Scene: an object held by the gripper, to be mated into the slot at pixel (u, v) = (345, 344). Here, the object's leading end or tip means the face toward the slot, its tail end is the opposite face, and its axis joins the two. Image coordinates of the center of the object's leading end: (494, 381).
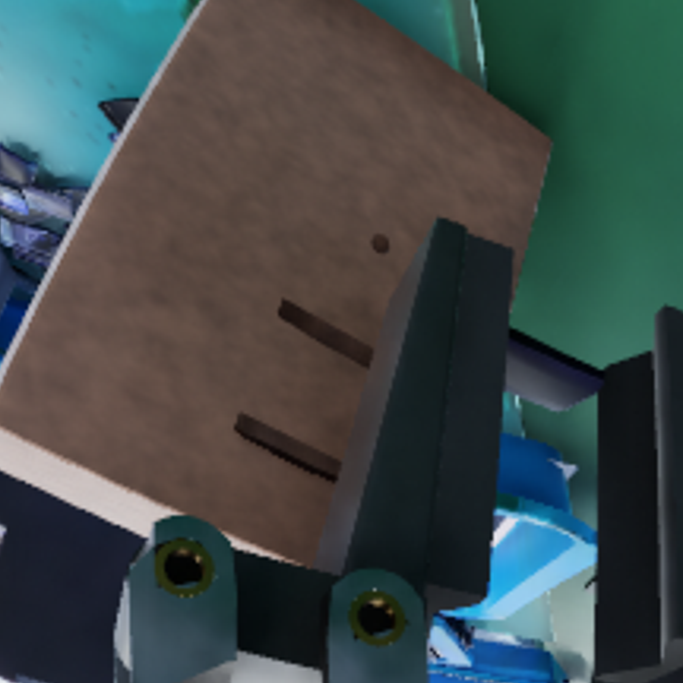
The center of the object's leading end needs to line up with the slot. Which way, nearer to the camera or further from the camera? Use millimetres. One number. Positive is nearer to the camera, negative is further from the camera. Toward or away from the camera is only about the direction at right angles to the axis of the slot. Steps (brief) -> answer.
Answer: Leading end at (494, 381), slot at (345, 344)
Gap along the axis ≈ 19.7 mm
Pushed straight in, it lands at (431, 403)
Its miss has a component of 56.7 px further from the camera
Scale that way ≈ 4.4 px/mm
Offset = 56.7 / 4.4 = 12.9 mm
Final answer: 12.9
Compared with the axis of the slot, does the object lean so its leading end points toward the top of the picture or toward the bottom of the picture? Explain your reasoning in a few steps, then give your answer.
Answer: Leading end at (494, 381)
10 mm back along its center line: (526, 362)
If it were straight, that would be at (531, 369)
The difference has a component of 8.6 px toward the top of the picture
At about 6.0 px/mm, that's 8.6 / 6.0 = 1.4 mm
Its tail end leans asin(1.4 / 10) = 8° that way, so its leading end points toward the bottom of the picture
Final answer: down
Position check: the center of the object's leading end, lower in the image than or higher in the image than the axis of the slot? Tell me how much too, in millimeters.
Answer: 16.3 mm lower
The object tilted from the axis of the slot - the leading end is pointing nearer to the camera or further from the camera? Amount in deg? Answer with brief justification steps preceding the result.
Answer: If it were straight, the object would be seen about 41° from end-on
It's seen about 38° from end-on
Its tail end leans 41 - 38 = 3° nearer to the camera, so its leading end points further from the camera
Final answer: 3° further
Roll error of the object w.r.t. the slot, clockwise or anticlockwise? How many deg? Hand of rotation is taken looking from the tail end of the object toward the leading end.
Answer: 1° anticlockwise
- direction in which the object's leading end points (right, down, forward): [-0.49, 0.38, 0.78]
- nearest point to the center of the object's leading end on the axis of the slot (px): (403, 315)
